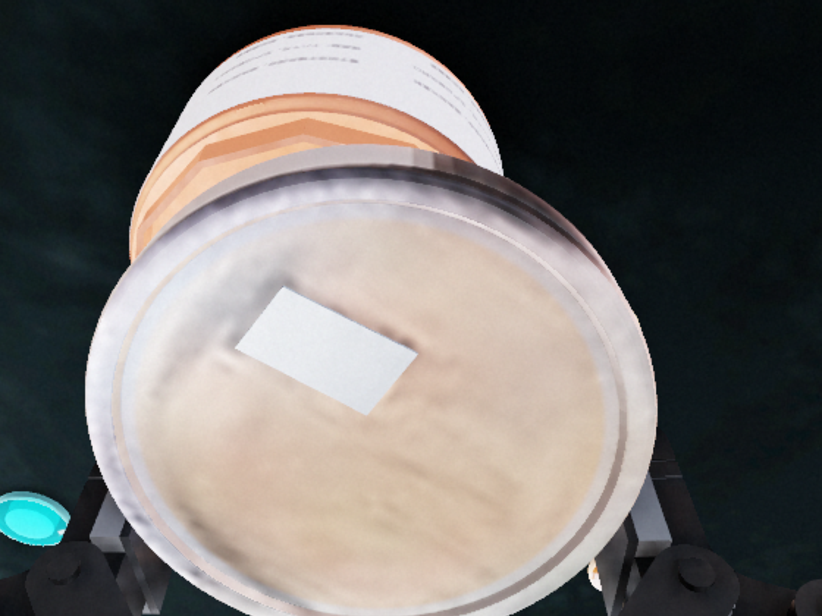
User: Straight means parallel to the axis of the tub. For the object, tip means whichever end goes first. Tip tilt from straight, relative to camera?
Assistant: 11.3° away from the camera.
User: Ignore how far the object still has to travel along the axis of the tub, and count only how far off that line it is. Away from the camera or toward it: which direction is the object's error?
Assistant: Toward the camera.
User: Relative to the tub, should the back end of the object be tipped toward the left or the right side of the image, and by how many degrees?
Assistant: Toward the right side, 1.7 degrees
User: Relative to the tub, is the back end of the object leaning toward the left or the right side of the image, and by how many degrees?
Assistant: Toward the left side, 1.7 degrees
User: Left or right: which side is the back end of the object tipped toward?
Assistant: Left
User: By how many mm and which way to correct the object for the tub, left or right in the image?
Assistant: 11.3 mm left
